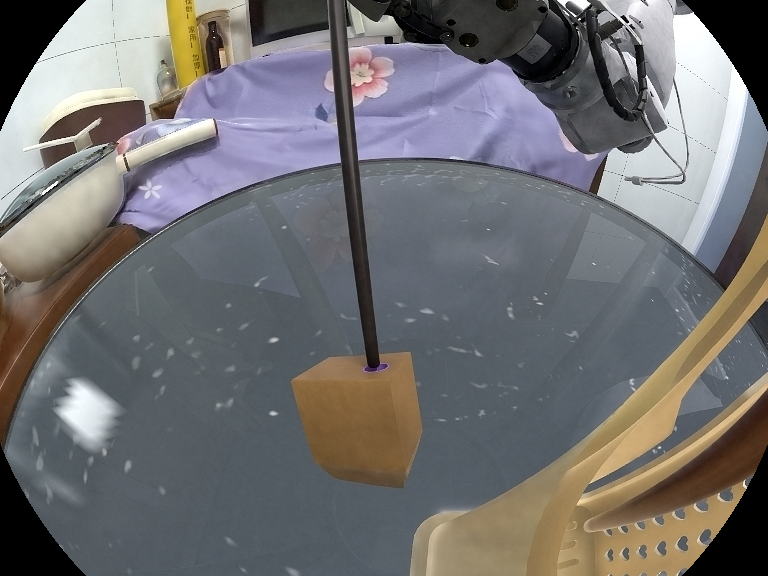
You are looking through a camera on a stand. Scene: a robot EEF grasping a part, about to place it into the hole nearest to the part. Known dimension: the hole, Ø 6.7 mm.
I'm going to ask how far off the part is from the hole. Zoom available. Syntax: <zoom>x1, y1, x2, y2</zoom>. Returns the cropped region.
<zoom>320, 280, 430, 390</zoom>
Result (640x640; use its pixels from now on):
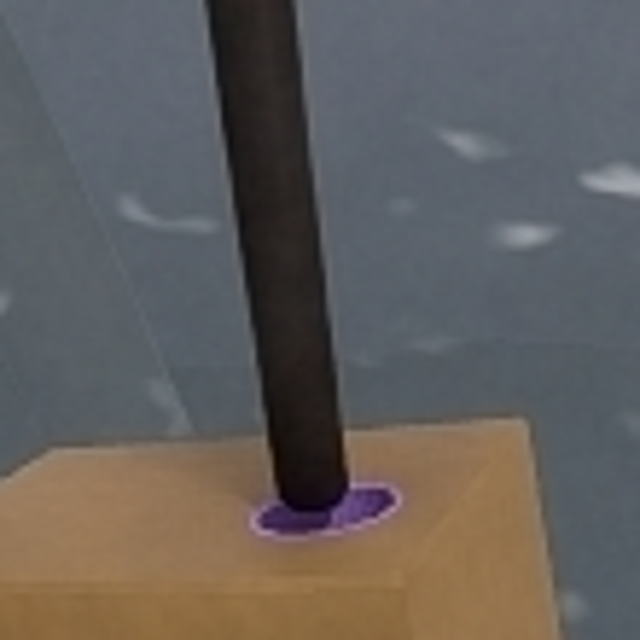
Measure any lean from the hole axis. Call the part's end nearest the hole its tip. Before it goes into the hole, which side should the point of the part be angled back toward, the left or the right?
It should be angled back toward the right.
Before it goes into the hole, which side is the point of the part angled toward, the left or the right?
It's angled toward the left.
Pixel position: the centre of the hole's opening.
(326, 509)
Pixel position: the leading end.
(315, 506)
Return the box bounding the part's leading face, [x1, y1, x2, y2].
[278, 494, 351, 518]
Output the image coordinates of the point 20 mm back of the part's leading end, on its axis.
(261, 99)
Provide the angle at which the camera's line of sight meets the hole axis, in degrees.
73°
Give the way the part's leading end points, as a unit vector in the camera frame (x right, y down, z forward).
[0.12, 0.99, 0.02]
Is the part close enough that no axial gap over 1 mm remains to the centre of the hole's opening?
Yes
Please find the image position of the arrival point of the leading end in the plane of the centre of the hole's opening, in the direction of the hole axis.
(315, 508)
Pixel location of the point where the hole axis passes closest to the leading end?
(325, 507)
